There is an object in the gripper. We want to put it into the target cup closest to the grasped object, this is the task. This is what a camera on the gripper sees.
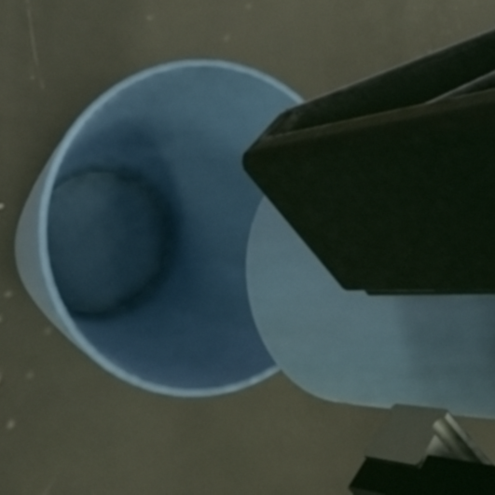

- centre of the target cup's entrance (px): [211, 220]
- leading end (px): [340, 274]
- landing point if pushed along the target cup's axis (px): [275, 276]
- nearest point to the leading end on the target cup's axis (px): [269, 209]

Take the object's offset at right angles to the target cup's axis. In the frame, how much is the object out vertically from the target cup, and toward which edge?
16.1 mm, toward the bottom edge

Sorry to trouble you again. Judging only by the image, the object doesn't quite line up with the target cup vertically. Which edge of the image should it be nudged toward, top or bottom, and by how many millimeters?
Top, 16.1 mm

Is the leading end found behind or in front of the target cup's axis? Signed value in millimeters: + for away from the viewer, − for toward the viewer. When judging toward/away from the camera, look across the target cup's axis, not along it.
16.6

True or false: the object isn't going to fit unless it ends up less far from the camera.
True

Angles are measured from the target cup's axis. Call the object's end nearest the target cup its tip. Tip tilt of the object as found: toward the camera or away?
As found, the tip is tilted 16° toward the camera.
